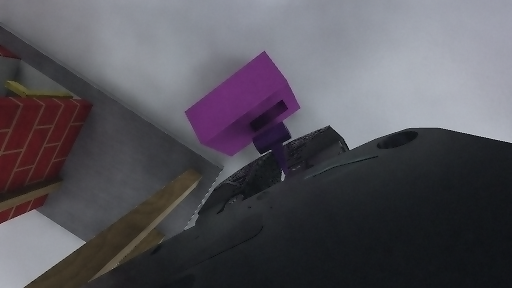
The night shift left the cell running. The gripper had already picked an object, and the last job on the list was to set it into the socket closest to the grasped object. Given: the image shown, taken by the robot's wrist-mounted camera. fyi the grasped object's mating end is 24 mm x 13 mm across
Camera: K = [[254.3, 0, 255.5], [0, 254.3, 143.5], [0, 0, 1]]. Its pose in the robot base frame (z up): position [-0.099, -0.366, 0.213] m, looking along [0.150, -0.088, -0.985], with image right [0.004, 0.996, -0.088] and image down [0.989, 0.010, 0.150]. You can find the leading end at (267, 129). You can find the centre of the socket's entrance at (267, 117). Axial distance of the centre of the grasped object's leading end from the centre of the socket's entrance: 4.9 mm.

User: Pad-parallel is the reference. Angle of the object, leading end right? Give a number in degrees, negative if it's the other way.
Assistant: 0

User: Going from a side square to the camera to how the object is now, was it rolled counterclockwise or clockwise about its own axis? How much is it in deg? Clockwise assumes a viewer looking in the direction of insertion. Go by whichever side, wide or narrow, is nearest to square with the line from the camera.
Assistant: 8 deg counterclockwise

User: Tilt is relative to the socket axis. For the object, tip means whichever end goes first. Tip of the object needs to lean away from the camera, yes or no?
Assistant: Yes

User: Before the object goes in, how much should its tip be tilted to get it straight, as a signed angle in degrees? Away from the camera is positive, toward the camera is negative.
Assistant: +18°

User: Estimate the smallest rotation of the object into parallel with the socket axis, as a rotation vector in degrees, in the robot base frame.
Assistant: [8, -15, 5]

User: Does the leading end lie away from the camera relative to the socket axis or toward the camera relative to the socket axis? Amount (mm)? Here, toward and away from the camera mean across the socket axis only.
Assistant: 6.3 mm away

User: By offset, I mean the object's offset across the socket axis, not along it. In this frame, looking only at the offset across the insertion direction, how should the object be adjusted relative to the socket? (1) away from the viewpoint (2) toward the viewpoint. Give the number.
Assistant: 2

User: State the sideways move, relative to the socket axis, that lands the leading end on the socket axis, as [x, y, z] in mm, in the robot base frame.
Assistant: [-5.2, 2.8, 5.3]

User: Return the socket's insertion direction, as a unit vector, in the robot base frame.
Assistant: [-0.73, -0.52, -0.44]

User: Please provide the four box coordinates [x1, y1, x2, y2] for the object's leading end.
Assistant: [251, 120, 283, 138]

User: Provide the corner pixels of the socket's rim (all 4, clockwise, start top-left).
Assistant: (245, 125), (282, 99), (288, 109), (254, 132)

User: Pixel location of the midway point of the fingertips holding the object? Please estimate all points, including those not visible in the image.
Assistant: (283, 156)

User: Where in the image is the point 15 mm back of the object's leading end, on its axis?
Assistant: (278, 148)

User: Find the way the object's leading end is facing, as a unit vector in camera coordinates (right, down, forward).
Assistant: [-0.48, -0.87, 0.06]

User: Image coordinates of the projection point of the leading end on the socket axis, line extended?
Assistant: (271, 122)

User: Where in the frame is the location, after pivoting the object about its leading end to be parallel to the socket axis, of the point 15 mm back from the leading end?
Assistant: (278, 147)

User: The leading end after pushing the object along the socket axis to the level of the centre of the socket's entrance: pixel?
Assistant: (263, 124)
